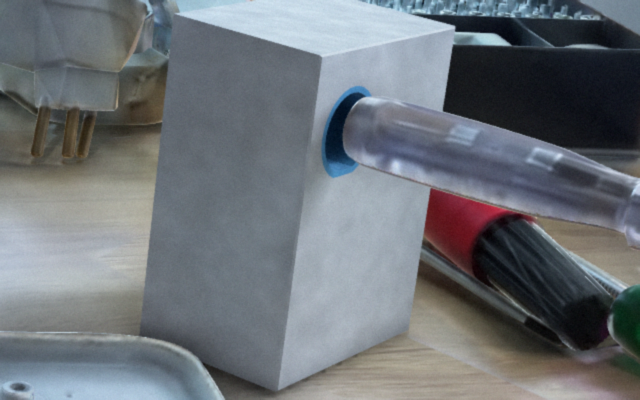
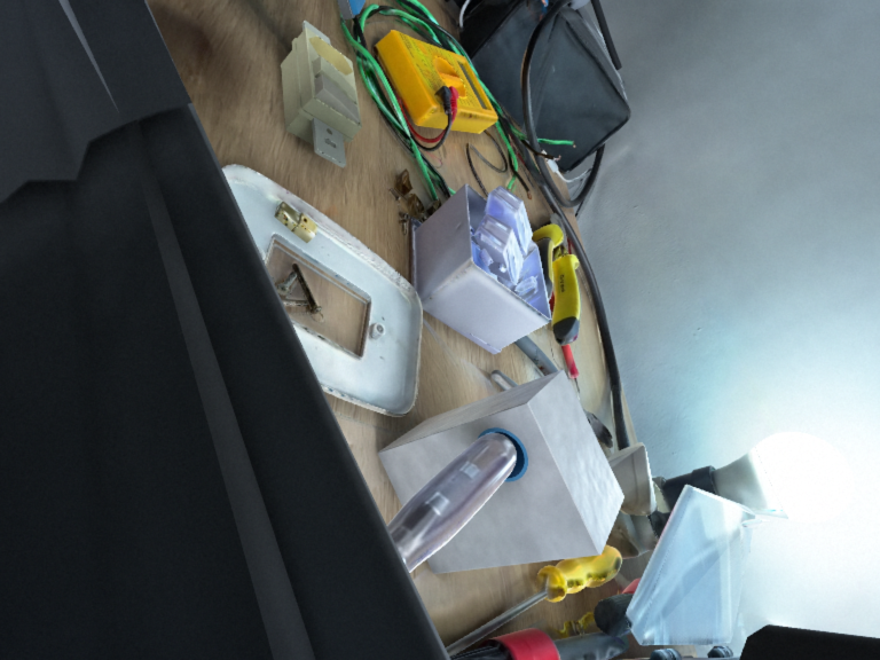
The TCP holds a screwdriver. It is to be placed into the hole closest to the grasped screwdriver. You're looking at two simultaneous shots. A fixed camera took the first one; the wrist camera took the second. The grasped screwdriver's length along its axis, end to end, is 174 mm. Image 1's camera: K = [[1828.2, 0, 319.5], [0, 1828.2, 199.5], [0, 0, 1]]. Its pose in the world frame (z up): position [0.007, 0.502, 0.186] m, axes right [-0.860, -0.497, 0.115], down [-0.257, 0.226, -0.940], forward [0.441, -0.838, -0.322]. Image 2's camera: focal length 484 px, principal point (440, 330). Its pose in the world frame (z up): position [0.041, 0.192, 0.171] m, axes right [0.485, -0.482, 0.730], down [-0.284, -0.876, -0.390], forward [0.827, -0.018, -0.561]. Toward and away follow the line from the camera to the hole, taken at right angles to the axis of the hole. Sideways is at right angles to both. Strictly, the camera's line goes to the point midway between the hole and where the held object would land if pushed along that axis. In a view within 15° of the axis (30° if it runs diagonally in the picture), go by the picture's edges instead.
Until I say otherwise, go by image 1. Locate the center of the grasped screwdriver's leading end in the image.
(355, 126)
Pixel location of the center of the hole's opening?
(348, 132)
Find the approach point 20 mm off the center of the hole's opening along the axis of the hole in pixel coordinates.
(420, 154)
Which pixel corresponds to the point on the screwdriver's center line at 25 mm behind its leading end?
(447, 153)
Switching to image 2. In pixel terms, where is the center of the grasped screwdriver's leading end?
(500, 449)
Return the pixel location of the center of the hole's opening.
(500, 455)
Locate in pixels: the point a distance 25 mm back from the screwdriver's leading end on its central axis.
(469, 480)
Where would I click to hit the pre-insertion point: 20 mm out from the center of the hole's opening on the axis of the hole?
(477, 479)
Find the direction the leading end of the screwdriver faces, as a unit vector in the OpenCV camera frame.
[0.52, -0.20, 0.83]
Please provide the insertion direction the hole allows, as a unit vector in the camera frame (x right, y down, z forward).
[0.52, -0.22, 0.83]
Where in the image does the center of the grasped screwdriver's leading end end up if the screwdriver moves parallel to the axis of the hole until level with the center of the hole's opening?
(503, 446)
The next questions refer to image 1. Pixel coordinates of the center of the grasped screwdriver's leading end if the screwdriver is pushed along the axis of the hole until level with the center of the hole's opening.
(343, 122)
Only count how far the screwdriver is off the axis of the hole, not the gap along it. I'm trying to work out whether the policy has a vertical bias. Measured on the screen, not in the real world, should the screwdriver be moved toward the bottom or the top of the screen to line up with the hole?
Bottom
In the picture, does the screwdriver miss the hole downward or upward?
It misses upward in the picture.
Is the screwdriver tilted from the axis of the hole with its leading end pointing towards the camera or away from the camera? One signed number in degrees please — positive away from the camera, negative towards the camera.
1
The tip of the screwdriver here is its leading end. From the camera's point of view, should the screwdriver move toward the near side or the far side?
Toward the far side.
